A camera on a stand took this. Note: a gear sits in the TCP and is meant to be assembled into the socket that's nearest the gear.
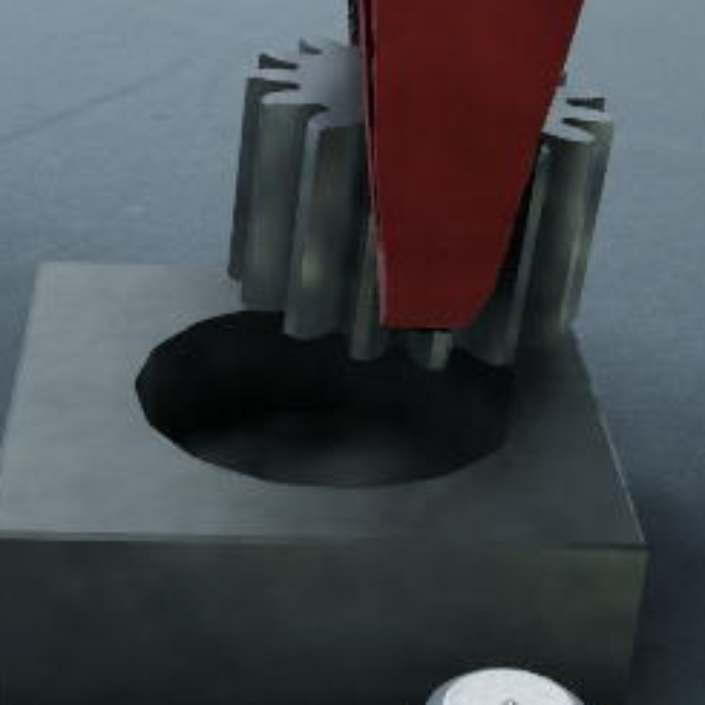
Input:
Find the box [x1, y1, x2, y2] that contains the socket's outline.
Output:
[136, 303, 521, 487]

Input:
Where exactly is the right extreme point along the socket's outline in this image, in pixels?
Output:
(524, 400)

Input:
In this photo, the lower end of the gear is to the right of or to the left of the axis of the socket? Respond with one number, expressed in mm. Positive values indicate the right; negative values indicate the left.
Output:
+7.7

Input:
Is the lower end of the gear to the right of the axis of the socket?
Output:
yes

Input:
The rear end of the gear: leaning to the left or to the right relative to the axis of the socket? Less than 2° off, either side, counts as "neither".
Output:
right

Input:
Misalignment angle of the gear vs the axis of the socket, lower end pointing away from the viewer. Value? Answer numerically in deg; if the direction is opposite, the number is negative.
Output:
-1

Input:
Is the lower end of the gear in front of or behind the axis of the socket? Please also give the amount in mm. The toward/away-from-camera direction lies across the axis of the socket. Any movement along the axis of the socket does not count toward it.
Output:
behind, 15.6 mm

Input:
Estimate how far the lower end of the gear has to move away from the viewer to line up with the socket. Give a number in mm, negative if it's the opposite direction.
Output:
-15.6

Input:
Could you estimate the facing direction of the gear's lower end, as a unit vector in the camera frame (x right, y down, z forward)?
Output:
[-0.10, 0.86, 0.50]

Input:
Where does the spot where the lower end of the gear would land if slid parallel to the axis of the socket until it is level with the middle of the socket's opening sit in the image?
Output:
(398, 331)

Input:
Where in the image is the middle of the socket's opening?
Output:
(329, 388)

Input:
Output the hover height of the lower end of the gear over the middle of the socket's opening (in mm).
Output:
5.3 mm

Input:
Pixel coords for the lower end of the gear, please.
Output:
(401, 292)

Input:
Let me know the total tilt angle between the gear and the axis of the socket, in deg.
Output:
4°
